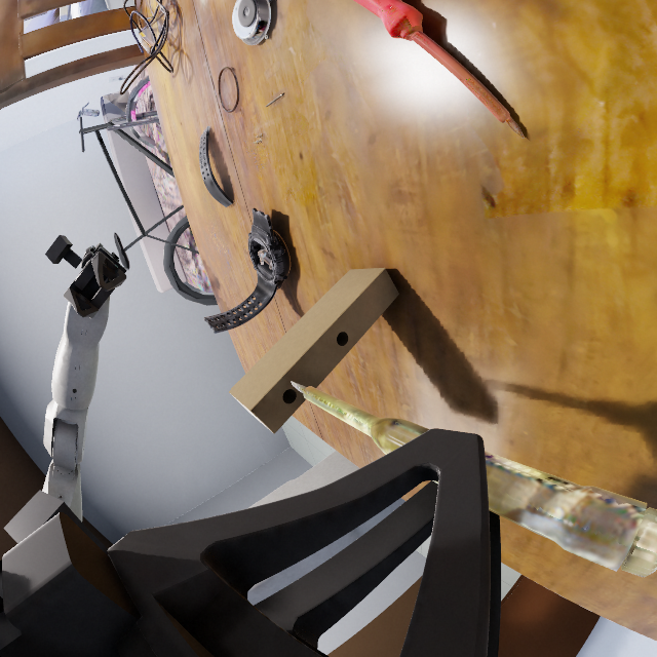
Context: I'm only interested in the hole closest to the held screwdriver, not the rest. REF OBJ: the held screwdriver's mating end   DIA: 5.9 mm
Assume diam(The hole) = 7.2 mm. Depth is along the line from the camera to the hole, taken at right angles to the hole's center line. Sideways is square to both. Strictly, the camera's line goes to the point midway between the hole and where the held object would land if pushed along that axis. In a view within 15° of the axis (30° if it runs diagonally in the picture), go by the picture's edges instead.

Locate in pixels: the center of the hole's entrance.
(289, 396)
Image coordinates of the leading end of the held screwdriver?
(292, 383)
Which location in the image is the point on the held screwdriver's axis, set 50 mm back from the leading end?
(362, 420)
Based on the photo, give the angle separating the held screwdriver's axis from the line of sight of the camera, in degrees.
32 degrees
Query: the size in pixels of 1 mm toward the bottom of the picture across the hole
2.1
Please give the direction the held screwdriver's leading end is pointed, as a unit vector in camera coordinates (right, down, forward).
[-0.55, -0.11, 0.83]
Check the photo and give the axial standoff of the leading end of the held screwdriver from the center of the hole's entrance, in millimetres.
3 mm
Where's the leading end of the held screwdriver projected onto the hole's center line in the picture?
(292, 398)
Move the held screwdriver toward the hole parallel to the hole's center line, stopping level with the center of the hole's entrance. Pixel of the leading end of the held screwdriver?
(288, 381)
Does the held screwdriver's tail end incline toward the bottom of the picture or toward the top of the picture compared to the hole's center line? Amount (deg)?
down, 1 degree
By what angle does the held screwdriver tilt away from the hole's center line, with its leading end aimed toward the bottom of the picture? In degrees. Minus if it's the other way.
-1
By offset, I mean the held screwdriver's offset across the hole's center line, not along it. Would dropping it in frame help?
Yes
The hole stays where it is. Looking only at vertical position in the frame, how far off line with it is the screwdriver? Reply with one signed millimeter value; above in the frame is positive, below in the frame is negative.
+6 mm
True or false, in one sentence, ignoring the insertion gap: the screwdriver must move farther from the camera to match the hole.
True, it must move farther from the camera.
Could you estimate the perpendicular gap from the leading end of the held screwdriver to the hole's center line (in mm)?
7 mm
